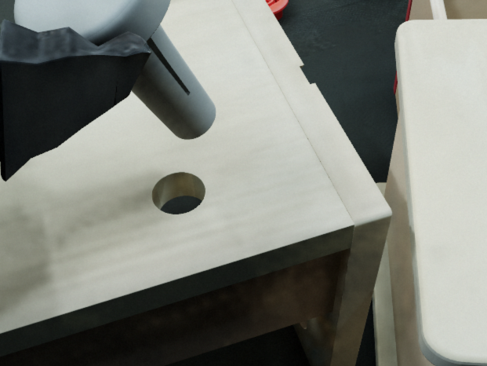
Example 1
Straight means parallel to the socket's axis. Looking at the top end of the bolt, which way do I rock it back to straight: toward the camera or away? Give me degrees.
Away from the camera, 9°
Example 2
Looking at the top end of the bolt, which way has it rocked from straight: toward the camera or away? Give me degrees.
Toward the camera, 9°
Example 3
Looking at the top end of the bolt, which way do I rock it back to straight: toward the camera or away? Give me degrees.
Away from the camera, 9°
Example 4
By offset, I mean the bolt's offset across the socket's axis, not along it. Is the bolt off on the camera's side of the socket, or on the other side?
the other side
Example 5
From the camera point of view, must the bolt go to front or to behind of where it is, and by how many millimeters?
To front, 2.6 mm
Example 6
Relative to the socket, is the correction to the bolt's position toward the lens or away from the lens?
Toward the lens
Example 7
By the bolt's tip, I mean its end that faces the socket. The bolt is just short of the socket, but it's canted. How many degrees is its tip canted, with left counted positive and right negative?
-20°
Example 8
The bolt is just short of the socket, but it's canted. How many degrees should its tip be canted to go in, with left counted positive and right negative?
+20°
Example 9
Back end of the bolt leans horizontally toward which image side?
Left
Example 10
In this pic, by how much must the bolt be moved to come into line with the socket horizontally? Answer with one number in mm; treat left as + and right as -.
+8.2 mm
